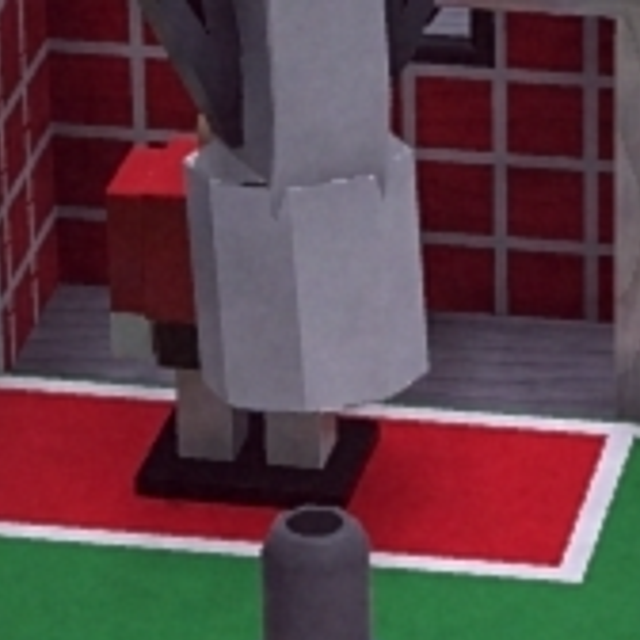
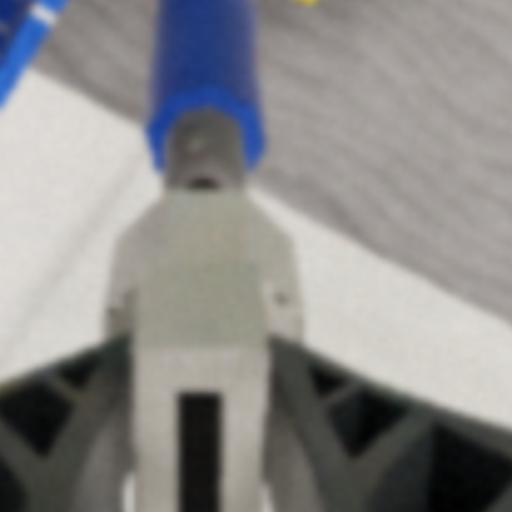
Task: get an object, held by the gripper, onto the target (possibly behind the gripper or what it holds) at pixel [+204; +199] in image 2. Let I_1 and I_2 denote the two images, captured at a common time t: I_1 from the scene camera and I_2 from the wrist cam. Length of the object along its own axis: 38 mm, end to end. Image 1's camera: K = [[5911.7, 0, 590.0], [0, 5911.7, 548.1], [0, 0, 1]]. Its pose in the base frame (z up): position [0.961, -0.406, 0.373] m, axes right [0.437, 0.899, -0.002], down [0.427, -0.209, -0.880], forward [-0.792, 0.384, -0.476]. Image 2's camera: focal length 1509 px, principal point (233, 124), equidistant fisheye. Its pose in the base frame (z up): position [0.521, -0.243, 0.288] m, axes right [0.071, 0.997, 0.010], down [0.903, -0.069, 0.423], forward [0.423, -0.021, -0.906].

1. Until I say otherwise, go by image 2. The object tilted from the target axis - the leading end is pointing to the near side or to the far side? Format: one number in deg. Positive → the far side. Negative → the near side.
8
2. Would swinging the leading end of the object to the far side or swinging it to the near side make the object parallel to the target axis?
Near side
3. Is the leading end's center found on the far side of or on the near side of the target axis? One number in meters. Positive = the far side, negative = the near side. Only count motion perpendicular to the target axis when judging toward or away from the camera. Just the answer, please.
0.0007
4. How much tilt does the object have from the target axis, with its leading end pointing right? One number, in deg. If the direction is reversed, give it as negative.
0
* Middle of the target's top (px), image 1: (314, 522)
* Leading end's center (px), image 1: (315, 378)
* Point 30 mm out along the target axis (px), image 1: (305, 169)
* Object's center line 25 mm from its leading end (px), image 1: (290, 62)
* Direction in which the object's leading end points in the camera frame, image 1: [0.06, 0.93, 0.35]
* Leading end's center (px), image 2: (204, 272)
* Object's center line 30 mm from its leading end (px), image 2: (200, 428)
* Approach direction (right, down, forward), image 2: [-0.01, -0.42, 0.91]
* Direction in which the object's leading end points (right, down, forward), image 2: [-0.01, -0.28, 0.96]
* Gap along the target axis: 0.0128 m
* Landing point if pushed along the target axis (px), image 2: (205, 206)
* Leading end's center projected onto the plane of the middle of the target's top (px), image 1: (319, 526)
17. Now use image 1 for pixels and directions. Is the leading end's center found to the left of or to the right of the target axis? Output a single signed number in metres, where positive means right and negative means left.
0.0003
